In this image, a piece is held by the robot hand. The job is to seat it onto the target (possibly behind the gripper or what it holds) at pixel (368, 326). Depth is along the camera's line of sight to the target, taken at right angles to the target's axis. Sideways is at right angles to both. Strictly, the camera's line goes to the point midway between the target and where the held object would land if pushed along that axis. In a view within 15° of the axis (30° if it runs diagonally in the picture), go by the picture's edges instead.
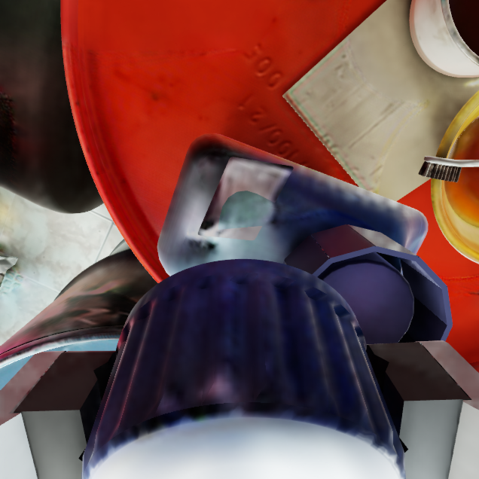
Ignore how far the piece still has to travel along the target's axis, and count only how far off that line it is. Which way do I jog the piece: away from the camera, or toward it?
away

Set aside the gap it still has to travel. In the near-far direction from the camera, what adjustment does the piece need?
Move it farther from the camera.

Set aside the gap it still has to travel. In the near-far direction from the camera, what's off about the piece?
It's too near the camera.

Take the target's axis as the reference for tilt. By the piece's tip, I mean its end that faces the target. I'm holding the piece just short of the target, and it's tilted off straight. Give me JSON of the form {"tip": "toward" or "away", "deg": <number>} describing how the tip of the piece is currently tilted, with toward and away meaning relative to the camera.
{"tip": "toward", "deg": 14}

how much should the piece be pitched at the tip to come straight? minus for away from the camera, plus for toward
-14°

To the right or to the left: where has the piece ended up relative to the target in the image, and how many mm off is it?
To the left, 29.2 mm

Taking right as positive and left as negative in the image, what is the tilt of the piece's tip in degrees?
5°

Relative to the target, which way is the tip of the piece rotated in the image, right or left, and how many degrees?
Right, 5 degrees

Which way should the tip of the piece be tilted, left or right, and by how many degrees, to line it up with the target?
Left, 5 degrees
